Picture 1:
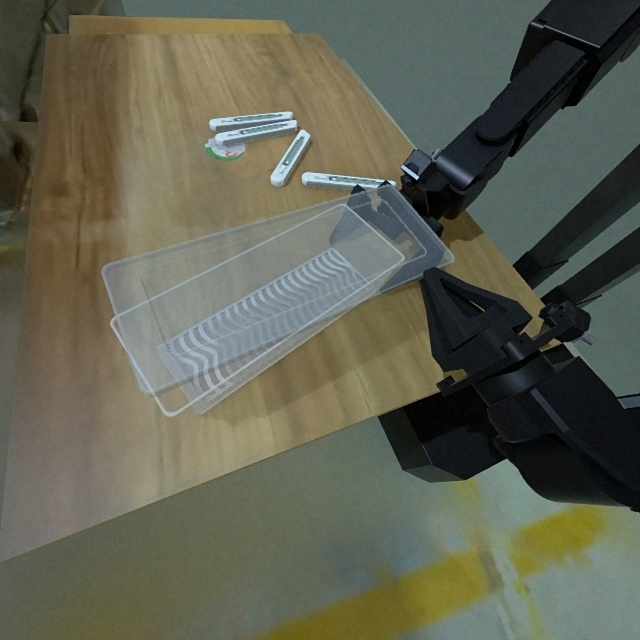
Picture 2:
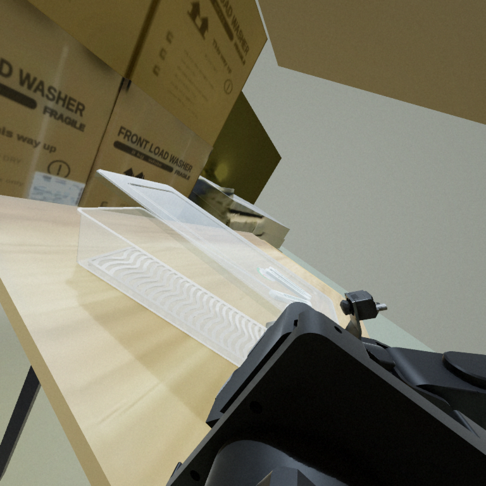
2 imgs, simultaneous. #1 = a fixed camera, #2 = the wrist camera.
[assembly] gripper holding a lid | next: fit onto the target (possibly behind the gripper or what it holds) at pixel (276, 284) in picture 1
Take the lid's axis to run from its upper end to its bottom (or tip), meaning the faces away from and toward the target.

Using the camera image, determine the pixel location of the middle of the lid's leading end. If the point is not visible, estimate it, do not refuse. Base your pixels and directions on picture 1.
(298, 268)
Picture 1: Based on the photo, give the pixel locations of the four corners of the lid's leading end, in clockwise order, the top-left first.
(103, 272), (389, 189), (453, 265), (146, 401)
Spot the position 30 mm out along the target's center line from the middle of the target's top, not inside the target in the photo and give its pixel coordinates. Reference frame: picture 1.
(276, 265)
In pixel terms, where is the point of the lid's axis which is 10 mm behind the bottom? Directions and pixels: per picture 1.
(299, 261)
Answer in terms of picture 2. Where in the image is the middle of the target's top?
(205, 264)
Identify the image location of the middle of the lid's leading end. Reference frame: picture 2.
(223, 247)
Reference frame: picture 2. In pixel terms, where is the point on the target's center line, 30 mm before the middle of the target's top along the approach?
(216, 245)
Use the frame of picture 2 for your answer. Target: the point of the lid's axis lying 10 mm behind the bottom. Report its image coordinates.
(227, 240)
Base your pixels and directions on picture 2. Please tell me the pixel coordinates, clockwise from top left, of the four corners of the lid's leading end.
(91, 175), (166, 190), (328, 304), (343, 369)
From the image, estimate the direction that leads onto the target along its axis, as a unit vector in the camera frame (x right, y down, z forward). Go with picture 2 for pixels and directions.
[-0.51, 0.83, 0.23]
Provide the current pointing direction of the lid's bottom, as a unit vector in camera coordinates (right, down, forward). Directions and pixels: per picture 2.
[-0.51, 0.81, 0.28]
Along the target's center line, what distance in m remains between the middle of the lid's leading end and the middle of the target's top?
0.0382 m
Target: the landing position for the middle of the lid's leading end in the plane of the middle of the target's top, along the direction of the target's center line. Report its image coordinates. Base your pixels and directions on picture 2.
(207, 273)
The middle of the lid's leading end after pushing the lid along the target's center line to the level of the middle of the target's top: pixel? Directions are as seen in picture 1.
(296, 292)
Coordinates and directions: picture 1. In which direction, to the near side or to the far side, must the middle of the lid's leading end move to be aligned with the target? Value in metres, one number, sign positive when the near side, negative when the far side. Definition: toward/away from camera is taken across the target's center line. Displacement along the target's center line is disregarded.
-0.0085
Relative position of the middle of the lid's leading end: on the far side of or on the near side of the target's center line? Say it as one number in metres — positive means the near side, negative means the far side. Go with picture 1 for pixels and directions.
0.0085
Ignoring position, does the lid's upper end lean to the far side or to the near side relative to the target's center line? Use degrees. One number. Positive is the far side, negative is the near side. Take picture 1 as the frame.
-2
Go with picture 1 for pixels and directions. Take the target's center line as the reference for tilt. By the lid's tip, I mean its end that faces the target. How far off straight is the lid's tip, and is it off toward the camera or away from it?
2°, away from the camera
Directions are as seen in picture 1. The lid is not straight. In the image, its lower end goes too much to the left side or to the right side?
left
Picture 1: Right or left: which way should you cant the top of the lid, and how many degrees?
Left, 2 degrees
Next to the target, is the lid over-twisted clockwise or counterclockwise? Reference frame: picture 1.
clockwise
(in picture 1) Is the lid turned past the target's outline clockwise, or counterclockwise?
clockwise
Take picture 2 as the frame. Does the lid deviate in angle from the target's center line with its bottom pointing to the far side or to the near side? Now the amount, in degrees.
Far side, 3°
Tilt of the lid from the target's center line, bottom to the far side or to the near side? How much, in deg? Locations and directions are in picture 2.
Far side, 3°
